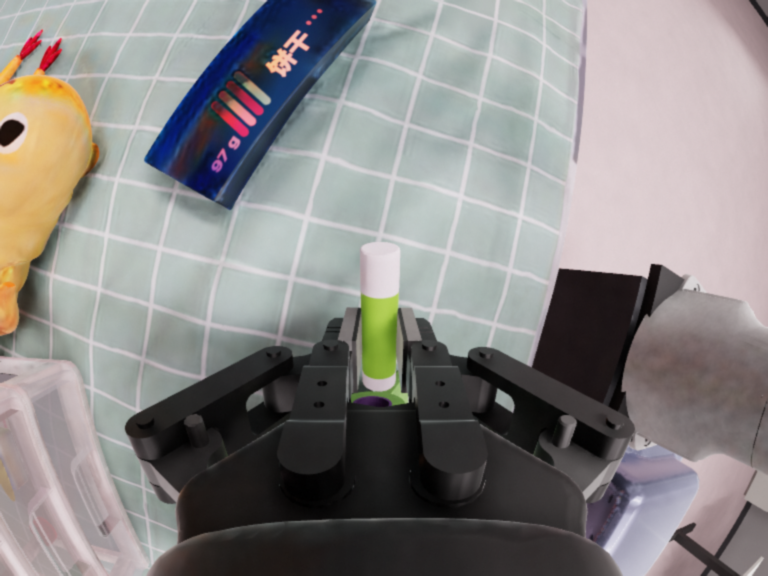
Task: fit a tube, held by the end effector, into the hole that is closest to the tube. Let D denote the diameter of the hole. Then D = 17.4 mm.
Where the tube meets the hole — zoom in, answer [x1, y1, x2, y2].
[280, 230, 470, 420]
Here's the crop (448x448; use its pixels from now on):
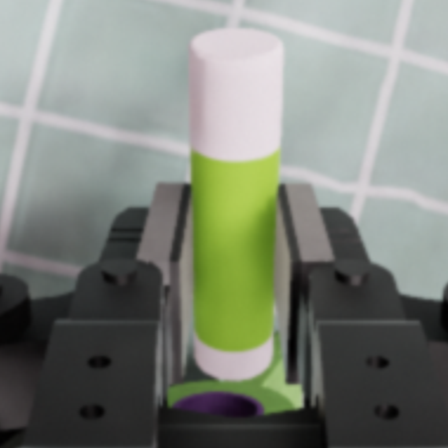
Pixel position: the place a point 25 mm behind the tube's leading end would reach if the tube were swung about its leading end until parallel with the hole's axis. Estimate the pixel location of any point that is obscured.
(233, 242)
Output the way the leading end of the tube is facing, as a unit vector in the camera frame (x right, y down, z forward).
[-0.01, 0.90, 0.44]
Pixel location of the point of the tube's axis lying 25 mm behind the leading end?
(234, 260)
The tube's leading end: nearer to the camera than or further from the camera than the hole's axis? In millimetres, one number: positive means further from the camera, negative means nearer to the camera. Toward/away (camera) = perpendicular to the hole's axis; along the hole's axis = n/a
-1.8
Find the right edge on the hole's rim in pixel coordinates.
(257, 409)
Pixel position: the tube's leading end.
(233, 356)
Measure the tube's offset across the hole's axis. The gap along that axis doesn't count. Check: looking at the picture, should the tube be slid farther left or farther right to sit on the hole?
Farther left
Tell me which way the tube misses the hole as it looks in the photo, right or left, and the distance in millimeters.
Right, 3.4 millimeters
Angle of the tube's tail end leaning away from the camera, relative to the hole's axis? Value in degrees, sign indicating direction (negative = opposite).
-20
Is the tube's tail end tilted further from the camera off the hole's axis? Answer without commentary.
No
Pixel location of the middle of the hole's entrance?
(217, 409)
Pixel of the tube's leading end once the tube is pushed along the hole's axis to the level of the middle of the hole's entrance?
(233, 412)
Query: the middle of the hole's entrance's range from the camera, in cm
18.6 cm
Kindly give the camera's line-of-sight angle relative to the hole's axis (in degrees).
66
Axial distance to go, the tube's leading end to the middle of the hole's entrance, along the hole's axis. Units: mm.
13.1 mm
